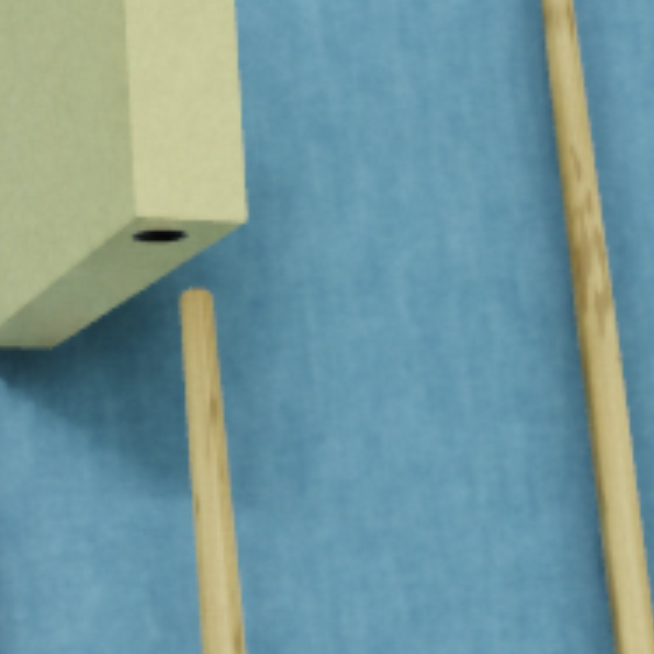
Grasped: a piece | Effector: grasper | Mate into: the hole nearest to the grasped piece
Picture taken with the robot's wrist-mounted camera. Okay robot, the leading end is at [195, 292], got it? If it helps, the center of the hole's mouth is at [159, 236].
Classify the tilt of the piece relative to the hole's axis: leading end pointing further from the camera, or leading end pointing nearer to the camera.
further
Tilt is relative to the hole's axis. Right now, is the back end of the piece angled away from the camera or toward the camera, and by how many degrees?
Toward the camera, 10.5 degrees
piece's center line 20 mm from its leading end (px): [208, 449]
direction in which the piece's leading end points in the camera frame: [-0.09, -0.97, 0.23]
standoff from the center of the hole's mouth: 7 mm
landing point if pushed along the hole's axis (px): [192, 234]
